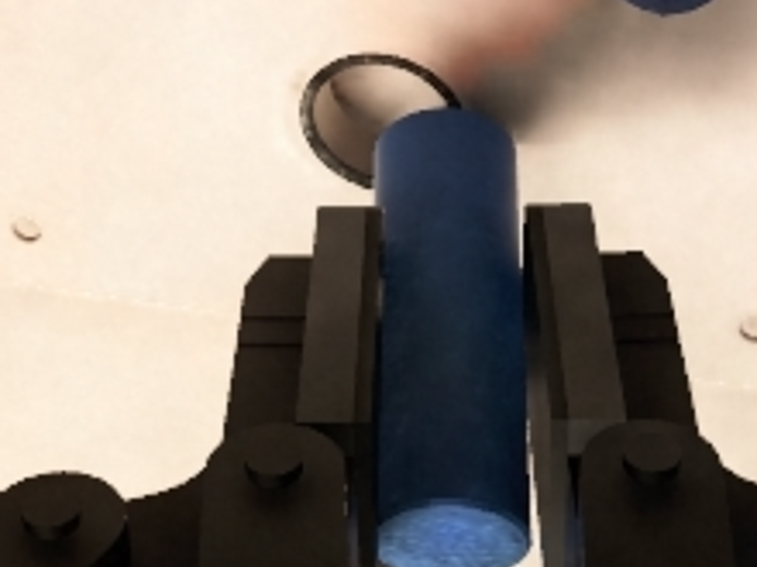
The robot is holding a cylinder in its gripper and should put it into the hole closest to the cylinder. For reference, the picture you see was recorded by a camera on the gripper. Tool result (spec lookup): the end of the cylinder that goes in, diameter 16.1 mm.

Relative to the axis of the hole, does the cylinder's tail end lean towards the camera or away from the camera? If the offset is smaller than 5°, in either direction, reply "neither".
away
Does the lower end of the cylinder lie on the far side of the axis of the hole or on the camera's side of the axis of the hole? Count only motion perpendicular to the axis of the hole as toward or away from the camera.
camera's side
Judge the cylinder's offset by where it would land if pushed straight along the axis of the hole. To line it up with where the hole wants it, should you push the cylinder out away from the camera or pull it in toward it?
Push out
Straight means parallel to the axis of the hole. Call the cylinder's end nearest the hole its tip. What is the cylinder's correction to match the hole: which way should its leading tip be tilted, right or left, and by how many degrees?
Right, 14 degrees
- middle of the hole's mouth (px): [383, 124]
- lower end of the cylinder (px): [445, 151]
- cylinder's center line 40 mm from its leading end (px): [448, 461]
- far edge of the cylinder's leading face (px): [427, 194]
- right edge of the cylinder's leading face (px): [515, 161]
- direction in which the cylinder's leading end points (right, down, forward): [0.01, -0.74, 0.67]
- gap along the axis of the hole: 5.7 mm
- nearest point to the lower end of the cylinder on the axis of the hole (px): [372, 153]
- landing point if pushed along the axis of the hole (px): [454, 121]
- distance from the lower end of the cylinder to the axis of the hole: 8.5 mm
